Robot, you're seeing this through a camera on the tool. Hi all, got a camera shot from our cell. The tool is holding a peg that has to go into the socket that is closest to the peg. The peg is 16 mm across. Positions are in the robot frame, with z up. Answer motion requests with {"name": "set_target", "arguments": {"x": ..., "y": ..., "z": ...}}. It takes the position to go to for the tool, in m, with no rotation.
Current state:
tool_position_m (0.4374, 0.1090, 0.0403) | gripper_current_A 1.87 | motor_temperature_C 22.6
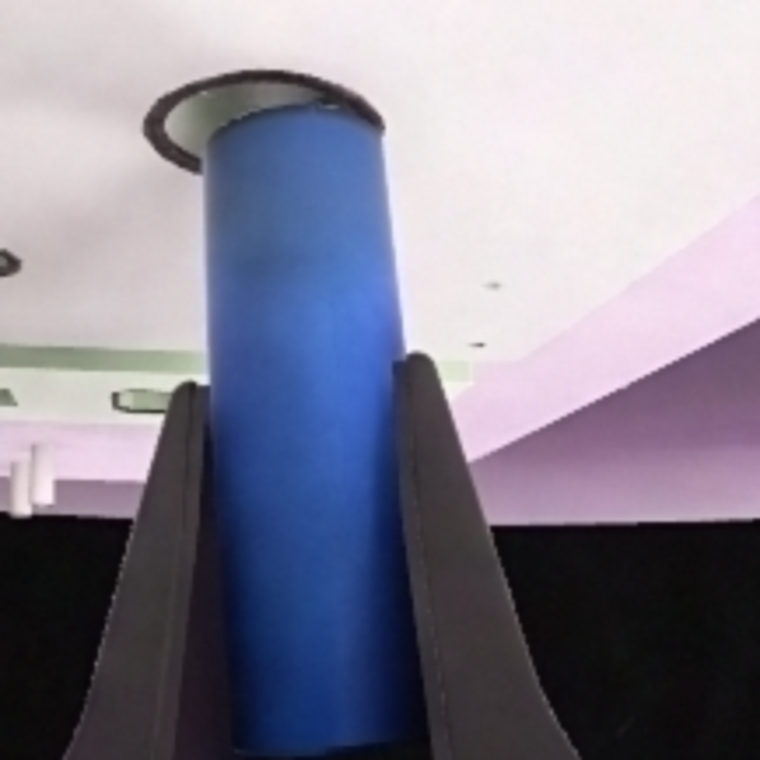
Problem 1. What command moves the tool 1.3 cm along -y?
{"name": "set_target", "arguments": {"x": 0.4374, "y": 0.0960, "z": 0.0403}}
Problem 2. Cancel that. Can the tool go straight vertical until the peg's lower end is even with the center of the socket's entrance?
{"name": "set_target", "arguments": {"x": 0.4374, "y": 0.1090, "z": 0.0376}}
